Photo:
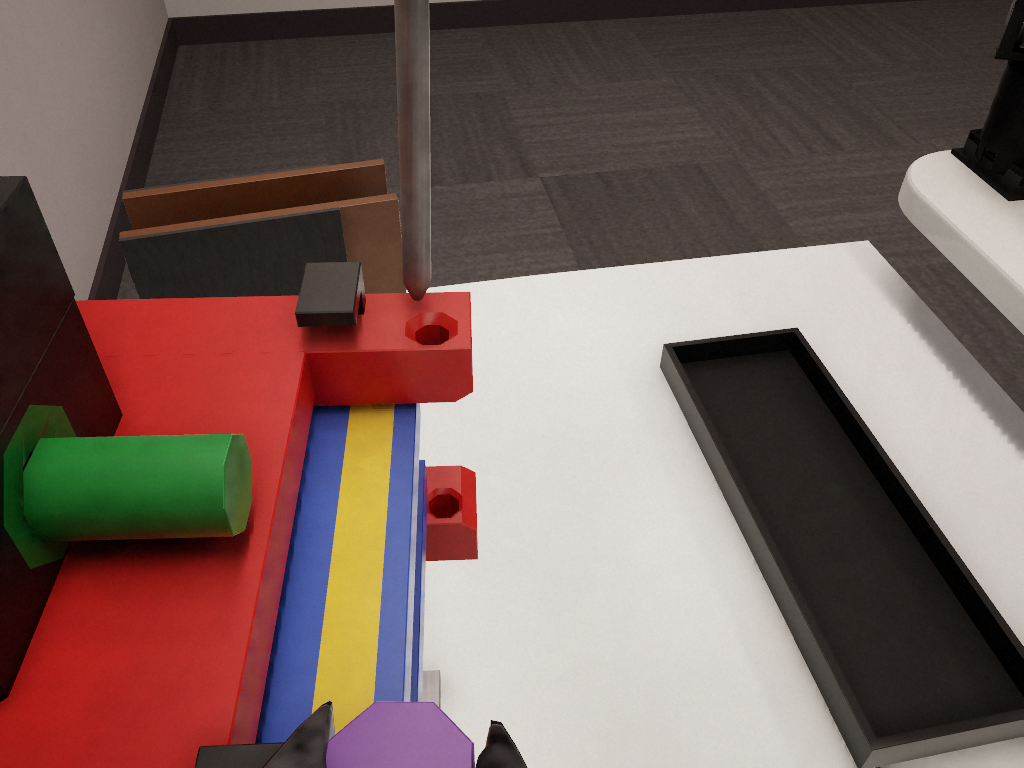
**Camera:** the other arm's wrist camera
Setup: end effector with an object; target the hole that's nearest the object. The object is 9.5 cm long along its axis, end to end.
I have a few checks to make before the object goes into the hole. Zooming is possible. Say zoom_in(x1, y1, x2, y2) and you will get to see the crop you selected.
zoom_in(290, 140, 510, 360)
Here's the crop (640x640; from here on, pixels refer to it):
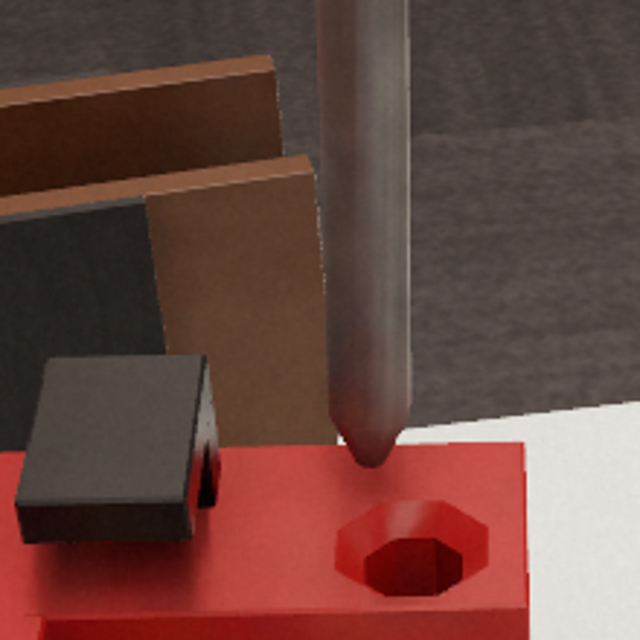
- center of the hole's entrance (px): (411, 547)
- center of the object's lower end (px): (371, 462)
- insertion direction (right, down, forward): [-0.01, 0.74, 0.67]
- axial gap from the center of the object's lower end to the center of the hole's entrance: 1 mm
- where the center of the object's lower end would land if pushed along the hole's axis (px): (372, 477)
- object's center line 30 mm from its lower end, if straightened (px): (342, 112)
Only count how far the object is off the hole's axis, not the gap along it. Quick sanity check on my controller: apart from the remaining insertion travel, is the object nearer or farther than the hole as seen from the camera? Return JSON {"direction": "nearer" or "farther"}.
{"direction": "farther"}
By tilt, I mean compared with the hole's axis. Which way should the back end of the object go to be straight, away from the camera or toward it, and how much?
Toward the camera, 3 degrees.
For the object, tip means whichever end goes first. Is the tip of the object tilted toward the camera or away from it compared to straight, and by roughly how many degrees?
Toward the camera, 3°
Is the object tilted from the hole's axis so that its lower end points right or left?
left
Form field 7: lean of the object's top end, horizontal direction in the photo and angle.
Right, 3°
